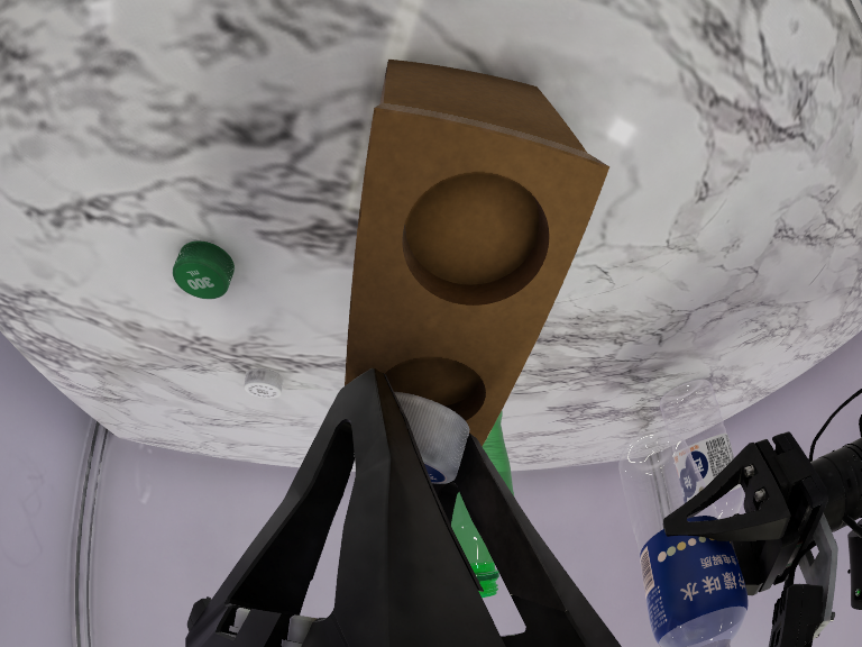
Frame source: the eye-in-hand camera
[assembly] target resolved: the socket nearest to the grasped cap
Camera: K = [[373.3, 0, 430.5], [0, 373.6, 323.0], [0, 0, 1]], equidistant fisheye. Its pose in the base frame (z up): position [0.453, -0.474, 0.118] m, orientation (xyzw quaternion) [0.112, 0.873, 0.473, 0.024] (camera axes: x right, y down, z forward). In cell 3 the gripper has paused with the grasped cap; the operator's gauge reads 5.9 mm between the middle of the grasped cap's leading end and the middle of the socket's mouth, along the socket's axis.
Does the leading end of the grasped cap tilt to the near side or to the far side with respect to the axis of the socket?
near side

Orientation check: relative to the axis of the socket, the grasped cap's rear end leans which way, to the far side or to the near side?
far side

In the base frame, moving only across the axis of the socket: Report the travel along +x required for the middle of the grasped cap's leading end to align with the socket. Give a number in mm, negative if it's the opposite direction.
-4.2

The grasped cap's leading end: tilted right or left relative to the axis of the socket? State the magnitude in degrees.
right, 15 deg

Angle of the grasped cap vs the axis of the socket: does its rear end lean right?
no

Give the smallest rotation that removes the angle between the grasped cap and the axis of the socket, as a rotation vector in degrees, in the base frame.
[11, -18, -6]

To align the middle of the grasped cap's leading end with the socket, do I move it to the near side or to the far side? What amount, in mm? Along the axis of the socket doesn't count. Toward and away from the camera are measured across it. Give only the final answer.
near side, 2.8 mm

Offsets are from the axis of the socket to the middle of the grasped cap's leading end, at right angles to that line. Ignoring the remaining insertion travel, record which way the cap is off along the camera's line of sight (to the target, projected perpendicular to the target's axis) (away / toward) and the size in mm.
Away, 2.8 mm

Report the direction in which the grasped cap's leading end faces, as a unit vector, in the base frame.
[-0.32, 0.13, -0.94]
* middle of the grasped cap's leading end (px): (418, 418)
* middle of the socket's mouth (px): (431, 396)
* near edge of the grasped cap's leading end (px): (413, 394)
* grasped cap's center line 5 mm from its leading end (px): (413, 433)
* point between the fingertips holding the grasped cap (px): (417, 423)
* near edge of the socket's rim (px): (433, 357)
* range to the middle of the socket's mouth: 11.1 cm
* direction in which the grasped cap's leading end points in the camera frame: [0.28, -0.77, 0.58]
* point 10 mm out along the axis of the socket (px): (431, 423)
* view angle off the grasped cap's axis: 69 deg
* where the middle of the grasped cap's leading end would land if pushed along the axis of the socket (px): (419, 402)
